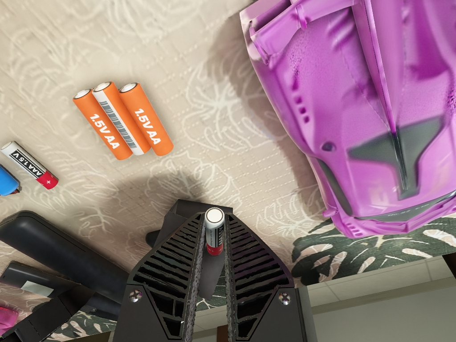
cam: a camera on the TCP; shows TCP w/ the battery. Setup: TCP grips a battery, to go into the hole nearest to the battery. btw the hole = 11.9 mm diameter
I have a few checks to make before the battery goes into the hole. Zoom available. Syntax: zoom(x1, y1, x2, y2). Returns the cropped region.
zoom(170, 200, 270, 300)
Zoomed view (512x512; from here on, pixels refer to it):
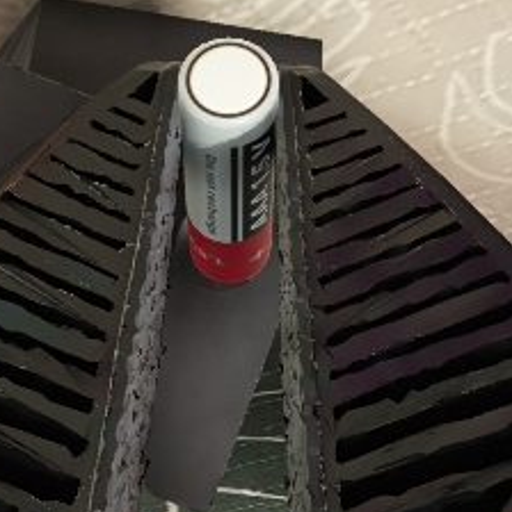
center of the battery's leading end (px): (230, 248)
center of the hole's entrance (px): (220, 245)
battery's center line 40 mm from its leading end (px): (228, 99)
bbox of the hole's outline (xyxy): [176, 200, 264, 290]
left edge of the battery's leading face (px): (190, 247)
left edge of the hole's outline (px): (176, 245)
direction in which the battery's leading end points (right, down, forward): [-0.03, 0.61, 0.79]
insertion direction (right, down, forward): [-0.01, 0.22, 0.98]
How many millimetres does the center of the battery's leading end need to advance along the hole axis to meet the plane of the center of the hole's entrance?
Can't tell exactly from nearly end-on: probably 5 to 26 mm. A side view would help.
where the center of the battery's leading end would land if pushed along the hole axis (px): (233, 242)
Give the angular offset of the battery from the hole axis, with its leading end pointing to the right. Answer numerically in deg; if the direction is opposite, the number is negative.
-1.1
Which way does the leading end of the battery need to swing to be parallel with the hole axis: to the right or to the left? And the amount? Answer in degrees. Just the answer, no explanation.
right, 1.1°
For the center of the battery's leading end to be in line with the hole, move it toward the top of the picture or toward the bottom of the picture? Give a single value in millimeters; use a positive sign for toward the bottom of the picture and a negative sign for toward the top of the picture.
+0.3
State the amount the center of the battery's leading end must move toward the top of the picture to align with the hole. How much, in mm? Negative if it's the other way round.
-0.3
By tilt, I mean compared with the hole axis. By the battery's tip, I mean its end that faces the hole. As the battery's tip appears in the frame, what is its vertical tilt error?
Tip tilted down
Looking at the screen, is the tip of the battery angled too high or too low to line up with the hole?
Too low
